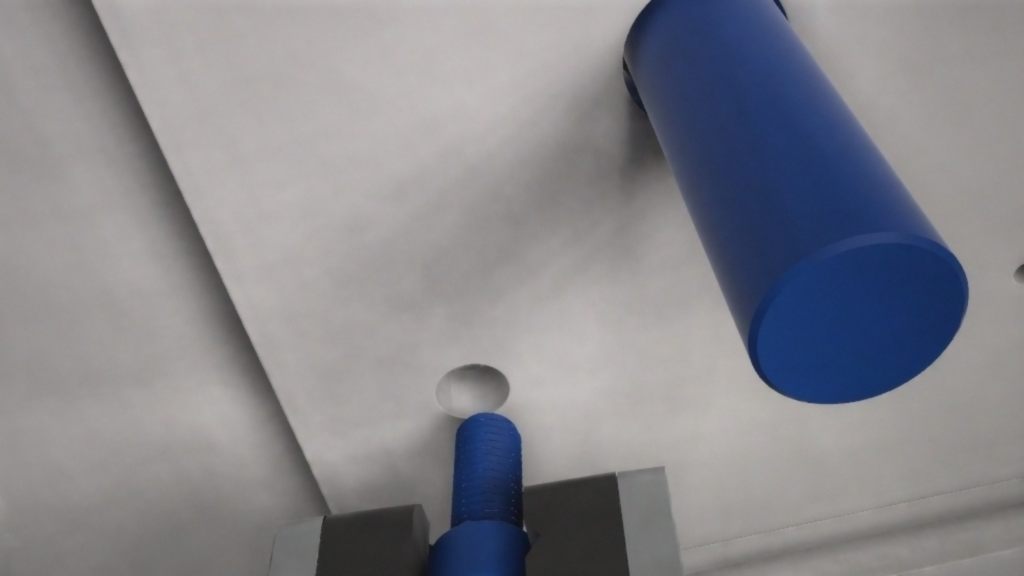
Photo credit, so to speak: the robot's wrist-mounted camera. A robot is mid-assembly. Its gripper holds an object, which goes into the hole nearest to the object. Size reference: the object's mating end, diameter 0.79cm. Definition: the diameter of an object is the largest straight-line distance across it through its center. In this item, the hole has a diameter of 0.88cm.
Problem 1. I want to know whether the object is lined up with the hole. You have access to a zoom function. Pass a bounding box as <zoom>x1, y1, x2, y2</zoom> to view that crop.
<zoom>330, 226, 680, 576</zoom>
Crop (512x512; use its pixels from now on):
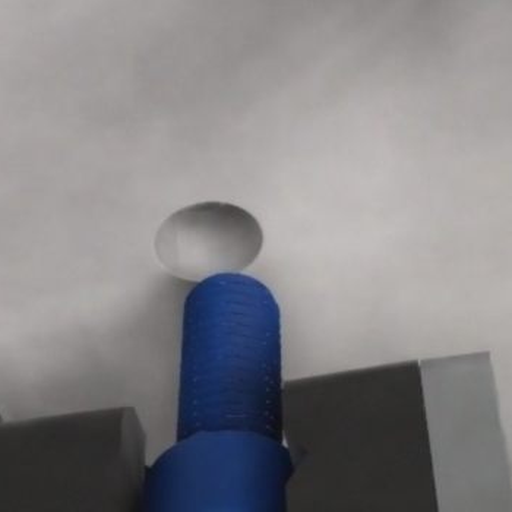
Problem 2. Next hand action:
Swing the object's tail end 5° right and 7° away from the camera, pivoting on its leading end. Move the object 1.2 mm left and 3.4 mm toward the camera. Then guide it straight in.
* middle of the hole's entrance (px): (208, 243)
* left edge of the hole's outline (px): (155, 250)
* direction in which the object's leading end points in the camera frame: [-0.01, -0.53, 0.85]
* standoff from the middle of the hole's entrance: 4.6 mm
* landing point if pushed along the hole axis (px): (226, 270)
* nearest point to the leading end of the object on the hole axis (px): (213, 283)
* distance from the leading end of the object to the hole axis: 3.6 mm
